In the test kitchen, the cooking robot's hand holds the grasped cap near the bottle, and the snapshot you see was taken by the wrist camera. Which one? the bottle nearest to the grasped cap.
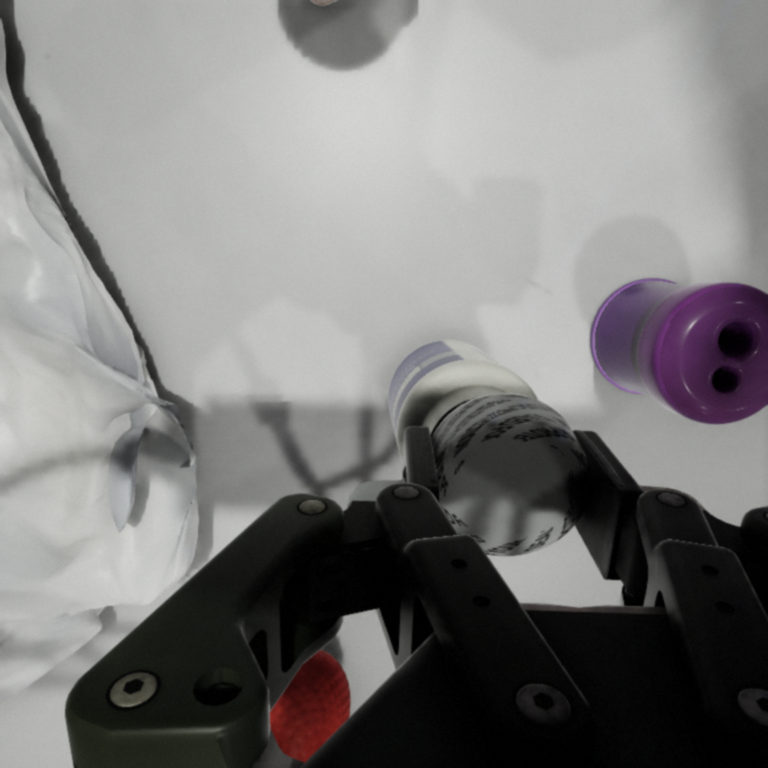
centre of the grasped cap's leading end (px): (499, 458)
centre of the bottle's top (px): (486, 455)
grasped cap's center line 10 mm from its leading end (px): (505, 478)
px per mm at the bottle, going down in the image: 3.5
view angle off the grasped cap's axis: 32 deg
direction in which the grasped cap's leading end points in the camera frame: [0.01, -0.40, 0.92]
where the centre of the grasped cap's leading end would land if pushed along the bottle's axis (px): (494, 451)
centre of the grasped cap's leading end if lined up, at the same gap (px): (491, 463)
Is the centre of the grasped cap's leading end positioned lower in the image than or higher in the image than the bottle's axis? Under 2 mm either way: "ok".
ok
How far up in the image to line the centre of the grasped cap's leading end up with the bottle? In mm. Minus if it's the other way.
-1
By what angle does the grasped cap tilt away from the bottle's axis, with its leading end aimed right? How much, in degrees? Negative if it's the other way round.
3
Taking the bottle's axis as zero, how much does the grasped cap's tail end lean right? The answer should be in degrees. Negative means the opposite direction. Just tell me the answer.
-3
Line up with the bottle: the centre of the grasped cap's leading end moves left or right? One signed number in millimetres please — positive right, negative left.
-2
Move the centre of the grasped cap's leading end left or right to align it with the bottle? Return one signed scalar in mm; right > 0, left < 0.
-2
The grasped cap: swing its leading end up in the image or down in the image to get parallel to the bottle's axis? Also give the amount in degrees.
13 deg down
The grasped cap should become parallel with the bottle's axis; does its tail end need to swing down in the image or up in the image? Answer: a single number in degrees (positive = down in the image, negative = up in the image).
-13
